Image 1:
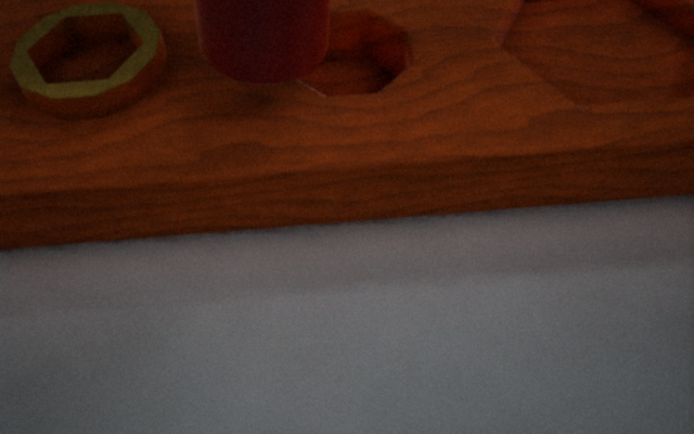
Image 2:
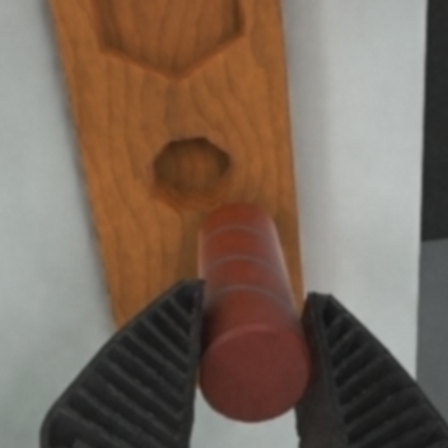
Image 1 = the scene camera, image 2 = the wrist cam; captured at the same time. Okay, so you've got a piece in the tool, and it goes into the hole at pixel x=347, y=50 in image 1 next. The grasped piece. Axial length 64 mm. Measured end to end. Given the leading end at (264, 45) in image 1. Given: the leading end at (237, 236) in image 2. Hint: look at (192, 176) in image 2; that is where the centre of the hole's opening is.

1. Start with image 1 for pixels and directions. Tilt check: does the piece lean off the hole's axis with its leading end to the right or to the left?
Left
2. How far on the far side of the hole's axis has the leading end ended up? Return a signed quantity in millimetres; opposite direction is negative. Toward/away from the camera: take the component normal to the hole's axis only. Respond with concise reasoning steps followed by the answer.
Image 1: leading end at (264, 45), hole at (347, 50)
Image 2: leading end at (237, 236), hole at (192, 176)
Let g be the gap along the axis, d the offset away from image 1's camera, and s the offset to the right in image 1
s ≈ -16.5 mm
In image 1 it looks 1.6 mm out along the axis: 0.77 g + 0.64 d + 0.05 s = 1.6
In image 2 it looks 13.5 mm across the axis (right is positive): -0.99 d - 0.13 s = 13.5
Solving: g = 12.7 mm, d = -11.5 mm
Final answer: -11.5
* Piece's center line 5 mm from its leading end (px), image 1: (263, 23)
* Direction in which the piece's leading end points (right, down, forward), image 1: [-0.07, 0.61, 0.79]
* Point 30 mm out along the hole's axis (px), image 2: (193, 227)
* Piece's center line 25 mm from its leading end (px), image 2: (242, 279)
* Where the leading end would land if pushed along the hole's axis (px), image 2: (234, 215)
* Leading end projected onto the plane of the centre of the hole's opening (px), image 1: (272, 94)
